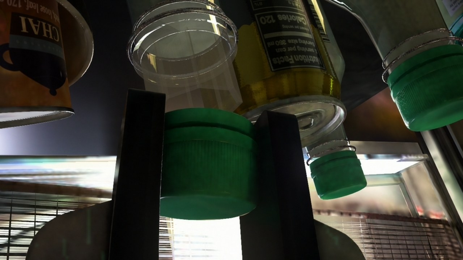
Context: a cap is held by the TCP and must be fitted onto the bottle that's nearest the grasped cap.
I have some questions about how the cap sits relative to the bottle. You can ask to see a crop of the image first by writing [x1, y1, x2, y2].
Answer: [100, 50, 310, 260]
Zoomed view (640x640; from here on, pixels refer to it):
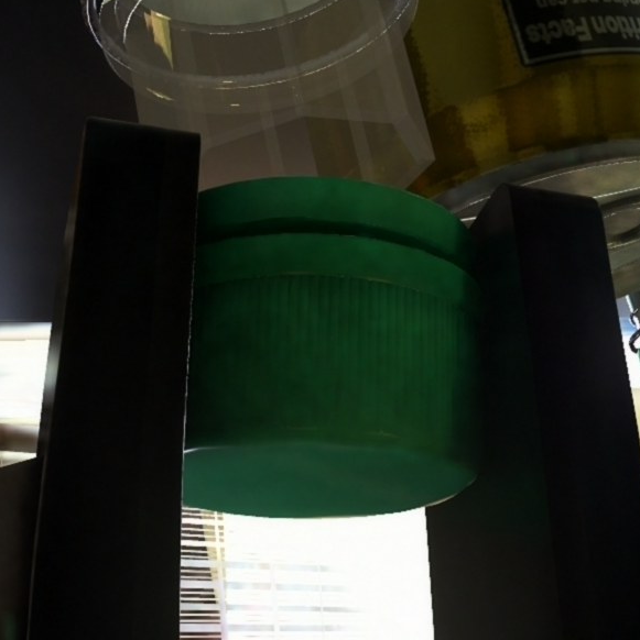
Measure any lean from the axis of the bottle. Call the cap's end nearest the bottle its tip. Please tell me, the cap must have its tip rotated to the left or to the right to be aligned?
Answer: To the left.
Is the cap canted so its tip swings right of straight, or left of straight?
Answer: Right
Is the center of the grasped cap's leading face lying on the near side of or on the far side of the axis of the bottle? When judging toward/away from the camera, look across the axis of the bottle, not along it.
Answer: Far side
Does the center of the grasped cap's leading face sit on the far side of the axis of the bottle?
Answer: Yes
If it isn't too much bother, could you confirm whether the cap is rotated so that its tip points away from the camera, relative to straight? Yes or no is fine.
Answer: Yes
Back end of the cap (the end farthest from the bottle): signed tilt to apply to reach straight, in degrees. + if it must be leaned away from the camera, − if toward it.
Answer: 1.6°
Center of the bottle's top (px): (297, 179)
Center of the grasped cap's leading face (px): (311, 250)
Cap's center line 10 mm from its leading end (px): (308, 374)
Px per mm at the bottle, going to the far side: 6.1
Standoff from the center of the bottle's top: 3.4 mm
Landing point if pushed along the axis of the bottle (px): (302, 210)
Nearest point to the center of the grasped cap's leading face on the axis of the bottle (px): (306, 221)
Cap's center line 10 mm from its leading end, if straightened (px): (338, 372)
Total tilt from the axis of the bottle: 12.5 degrees
